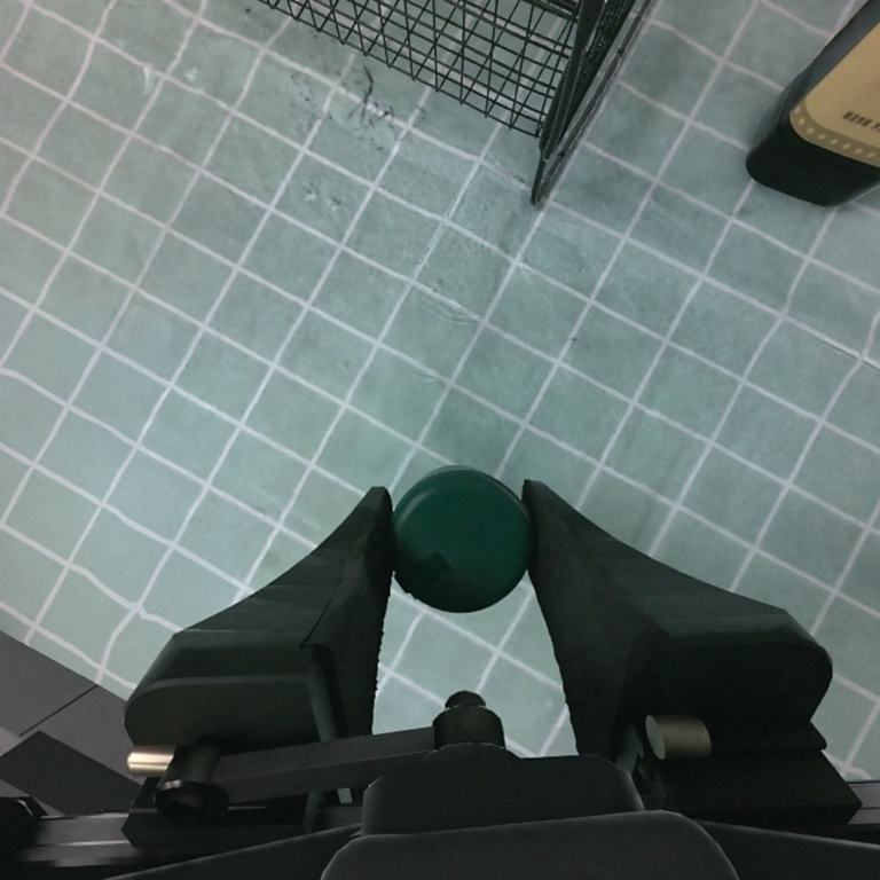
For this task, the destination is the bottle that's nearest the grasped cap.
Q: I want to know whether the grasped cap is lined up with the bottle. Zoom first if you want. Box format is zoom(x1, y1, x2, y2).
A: zoom(280, 290, 650, 660)
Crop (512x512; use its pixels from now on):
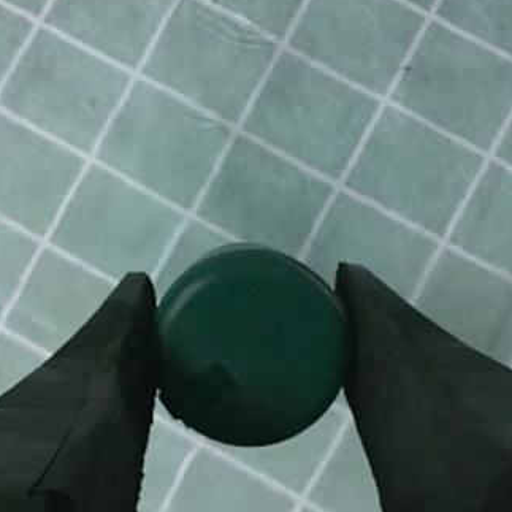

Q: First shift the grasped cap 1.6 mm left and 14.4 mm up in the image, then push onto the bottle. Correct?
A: No. That move goes the wrong way. Tilt the grasped cap's tail end 8 deg up in the image, pivoting on its leading end. Move the grasped cap 1.6 mm left and 14.4 mm down in the image. Then slide it straight on.
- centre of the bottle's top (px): (237, 379)
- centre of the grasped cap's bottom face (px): (244, 316)
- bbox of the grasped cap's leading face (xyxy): [169, 241, 321, 389]
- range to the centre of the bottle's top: 12.8 cm
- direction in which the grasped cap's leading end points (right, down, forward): [0.02, -0.11, 0.99]
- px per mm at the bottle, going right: 4.5
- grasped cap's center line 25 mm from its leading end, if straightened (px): (246, 340)
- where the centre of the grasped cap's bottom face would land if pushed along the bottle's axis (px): (244, 314)
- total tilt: 8 deg
